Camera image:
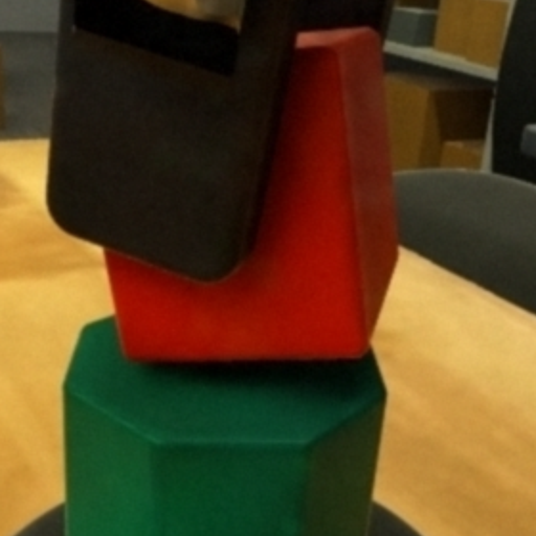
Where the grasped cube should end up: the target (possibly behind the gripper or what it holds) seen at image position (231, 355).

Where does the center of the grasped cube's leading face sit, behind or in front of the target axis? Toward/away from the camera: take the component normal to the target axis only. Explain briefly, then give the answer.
Lower end at (277, 307), target at (231, 355)
Gap along the axis ≈ 4.0 mm
Pushed straight on, it lands at (275, 335)
Its miss has a component of 23.0 px away from the viewer
Scale that way ≈ 3.63 px/mm
Offset = 23.0 / 3.63 = 6.3 mm
=> behind
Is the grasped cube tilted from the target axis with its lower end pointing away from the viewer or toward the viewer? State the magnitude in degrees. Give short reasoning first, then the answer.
Lower end at (277, 307)
10 mm back along its center line: (267, 233)
If it were straight, that would be at (283, 234)
The difference has a component of 1.8 px away from the viewer
At about 2.69 px/mm, that's 1.8 / 2.69 = 0.7 mm
Its upper end leans asin(0.7 / 10) = 4° that way, so its lower end points toward the viewer
=> toward, 4°
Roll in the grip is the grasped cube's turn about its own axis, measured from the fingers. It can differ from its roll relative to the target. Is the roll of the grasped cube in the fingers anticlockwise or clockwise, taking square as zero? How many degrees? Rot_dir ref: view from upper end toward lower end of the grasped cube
anticlockwise, 7°
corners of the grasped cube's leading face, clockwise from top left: (213, 269), (400, 261), (368, 361), (120, 366)
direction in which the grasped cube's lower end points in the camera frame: [0.09, 0.94, 0.33]
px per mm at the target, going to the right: 8.2
